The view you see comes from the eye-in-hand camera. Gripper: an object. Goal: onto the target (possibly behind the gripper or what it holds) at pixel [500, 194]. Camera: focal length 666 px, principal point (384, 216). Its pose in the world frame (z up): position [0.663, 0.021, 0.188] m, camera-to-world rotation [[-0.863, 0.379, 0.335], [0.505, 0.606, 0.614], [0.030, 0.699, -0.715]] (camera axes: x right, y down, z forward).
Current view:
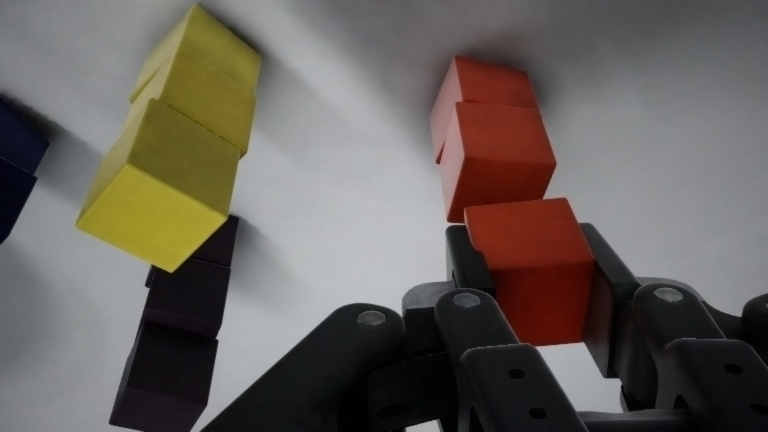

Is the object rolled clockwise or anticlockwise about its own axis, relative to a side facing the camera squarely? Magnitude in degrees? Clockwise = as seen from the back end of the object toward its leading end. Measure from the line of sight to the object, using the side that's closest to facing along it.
14° clockwise
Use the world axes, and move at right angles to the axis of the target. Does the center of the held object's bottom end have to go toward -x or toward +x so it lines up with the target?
+x
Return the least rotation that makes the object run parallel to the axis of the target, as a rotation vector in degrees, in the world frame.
[-9, 5, 0]
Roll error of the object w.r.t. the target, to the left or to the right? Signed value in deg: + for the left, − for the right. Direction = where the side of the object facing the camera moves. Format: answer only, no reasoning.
13
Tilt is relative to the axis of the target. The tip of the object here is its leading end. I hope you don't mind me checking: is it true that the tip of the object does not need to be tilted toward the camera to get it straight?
No
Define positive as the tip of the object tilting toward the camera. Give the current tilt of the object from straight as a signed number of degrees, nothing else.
-10
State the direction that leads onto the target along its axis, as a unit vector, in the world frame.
[0.00, 0.00, -1.00]
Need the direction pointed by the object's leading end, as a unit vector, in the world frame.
[0.08, 0.16, -0.98]
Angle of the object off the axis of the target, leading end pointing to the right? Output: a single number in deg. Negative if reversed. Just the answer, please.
-2
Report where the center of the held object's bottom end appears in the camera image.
(514, 241)
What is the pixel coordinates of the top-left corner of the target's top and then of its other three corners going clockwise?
(465, 155), (559, 163), (531, 230), (445, 224)
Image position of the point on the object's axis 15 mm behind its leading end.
(526, 278)
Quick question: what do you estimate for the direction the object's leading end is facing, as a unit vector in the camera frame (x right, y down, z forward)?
[-0.02, -0.56, 0.83]
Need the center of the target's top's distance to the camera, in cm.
18.9 cm
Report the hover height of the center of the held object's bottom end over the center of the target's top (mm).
18
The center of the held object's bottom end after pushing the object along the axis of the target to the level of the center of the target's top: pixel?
(503, 194)
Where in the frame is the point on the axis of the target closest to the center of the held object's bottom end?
(511, 242)
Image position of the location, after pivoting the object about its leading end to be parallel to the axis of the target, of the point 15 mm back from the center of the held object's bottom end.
(525, 286)
